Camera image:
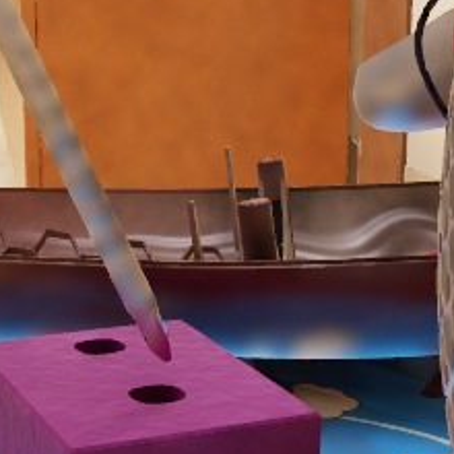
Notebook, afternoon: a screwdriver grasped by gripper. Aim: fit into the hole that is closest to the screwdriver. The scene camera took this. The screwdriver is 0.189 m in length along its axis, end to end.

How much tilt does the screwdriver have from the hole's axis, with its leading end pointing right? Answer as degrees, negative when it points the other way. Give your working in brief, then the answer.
Leading end at [168, 360]
50 mm back along its center line: [31, 77]
If it were straight, that would be at [166, 36]
The difference has a component of 133.7 px left
At about 6.91 px/mm, that's 133.7 / 6.91 = 19.3 mm
Its top leans asin(19.3 / 50) = 23° that way, so its leading end points right
So: +23
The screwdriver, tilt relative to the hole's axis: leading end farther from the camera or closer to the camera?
farther
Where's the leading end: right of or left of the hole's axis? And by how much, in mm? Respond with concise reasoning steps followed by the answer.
Leading end at [168, 360], hole at [157, 394]
Gap along the axis ≈ 5.3 mm
Pushed straight in, it lands at [168, 392]
Its miss has a component of 11.4 px right
Scale that way ≈ 6.39 px/mm
Offset = 11.4 / 6.39 = 1.8 mm
So: right, 1.8 mm
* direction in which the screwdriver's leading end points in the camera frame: [0.41, 0.82, 0.39]
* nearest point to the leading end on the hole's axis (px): [157, 361]
